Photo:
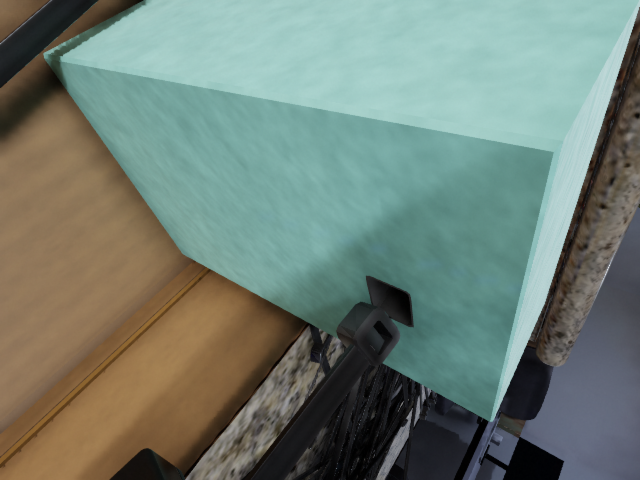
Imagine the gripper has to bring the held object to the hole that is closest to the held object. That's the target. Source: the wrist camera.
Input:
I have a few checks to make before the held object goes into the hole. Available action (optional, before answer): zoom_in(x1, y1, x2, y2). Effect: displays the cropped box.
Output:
zoom_in(230, 200, 510, 480)
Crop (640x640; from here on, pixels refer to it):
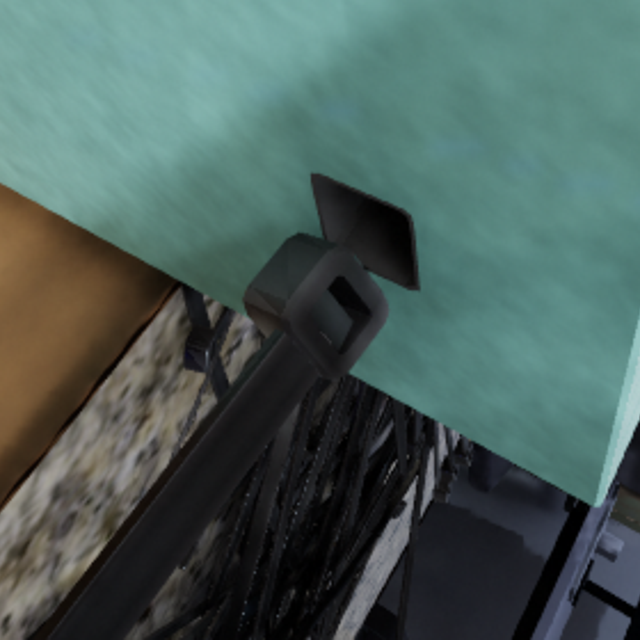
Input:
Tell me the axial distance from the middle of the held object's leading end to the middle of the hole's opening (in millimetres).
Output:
2.6
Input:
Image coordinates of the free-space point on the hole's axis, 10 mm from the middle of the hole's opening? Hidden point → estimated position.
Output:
[287, 349]
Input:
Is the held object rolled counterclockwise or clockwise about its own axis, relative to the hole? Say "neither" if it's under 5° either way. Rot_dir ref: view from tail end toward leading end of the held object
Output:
Counterclockwise
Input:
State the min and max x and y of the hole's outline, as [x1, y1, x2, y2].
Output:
[312, 173, 416, 290]
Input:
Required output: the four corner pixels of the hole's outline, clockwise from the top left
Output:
[312, 173], [408, 214], [416, 290], [329, 249]
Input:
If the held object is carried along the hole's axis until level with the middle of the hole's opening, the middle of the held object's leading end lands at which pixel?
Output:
[368, 235]
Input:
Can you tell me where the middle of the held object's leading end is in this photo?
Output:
[349, 263]
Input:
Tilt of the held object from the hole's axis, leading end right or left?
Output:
Right
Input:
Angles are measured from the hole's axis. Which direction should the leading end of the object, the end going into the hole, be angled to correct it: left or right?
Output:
left
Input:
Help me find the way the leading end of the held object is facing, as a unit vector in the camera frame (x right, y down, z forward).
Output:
[0.63, -0.67, 0.40]
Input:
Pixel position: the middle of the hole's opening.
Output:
[365, 233]
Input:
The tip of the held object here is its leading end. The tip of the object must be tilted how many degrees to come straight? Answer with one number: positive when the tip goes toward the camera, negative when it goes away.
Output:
-3°
